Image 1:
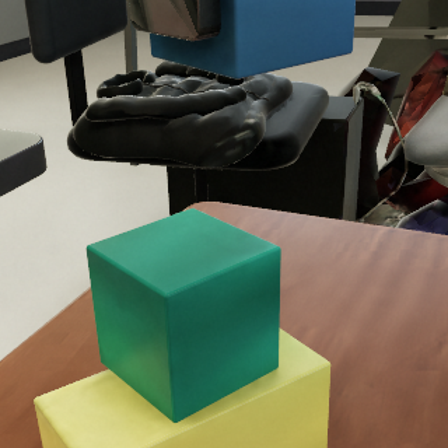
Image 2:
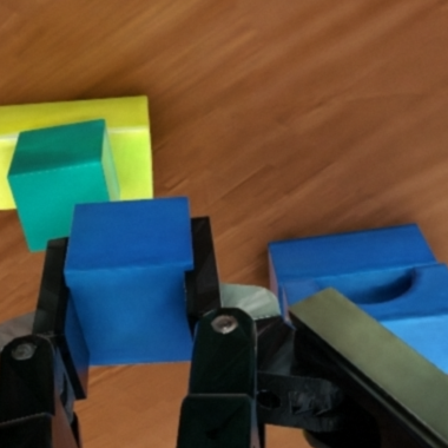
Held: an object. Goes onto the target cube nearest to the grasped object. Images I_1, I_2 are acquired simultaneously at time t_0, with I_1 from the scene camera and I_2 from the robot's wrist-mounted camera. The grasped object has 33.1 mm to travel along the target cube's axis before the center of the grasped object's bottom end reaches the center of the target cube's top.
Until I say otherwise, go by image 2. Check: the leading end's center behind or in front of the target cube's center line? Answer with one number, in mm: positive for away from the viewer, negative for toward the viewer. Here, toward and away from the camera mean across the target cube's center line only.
-11

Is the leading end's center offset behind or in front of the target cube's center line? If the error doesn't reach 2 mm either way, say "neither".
In front

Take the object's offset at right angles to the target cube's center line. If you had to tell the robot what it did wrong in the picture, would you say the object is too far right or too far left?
I'd say it's too far right.

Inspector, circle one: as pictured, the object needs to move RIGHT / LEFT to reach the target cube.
Left

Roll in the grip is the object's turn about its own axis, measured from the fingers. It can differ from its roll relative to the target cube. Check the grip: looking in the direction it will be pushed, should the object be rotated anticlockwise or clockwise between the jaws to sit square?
It should be rotated anticlockwise between the jaws.

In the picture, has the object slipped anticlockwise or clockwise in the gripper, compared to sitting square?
clockwise

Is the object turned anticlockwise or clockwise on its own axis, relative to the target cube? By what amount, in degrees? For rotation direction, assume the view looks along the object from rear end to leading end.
Clockwise, 4.6°
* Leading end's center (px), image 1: [248, 55]
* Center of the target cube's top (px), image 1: [181, 245]
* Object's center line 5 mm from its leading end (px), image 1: [248, 29]
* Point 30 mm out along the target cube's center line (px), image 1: [173, 98]
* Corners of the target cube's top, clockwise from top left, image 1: [83, 244], [193, 206], [283, 246], [165, 296]
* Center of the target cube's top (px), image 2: [64, 209]
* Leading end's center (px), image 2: [136, 247]
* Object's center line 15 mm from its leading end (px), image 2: [135, 282]
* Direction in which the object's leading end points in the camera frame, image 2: [0.03, -0.60, 0.80]
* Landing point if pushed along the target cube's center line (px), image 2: [136, 183]
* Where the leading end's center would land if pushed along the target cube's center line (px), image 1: [249, 206]
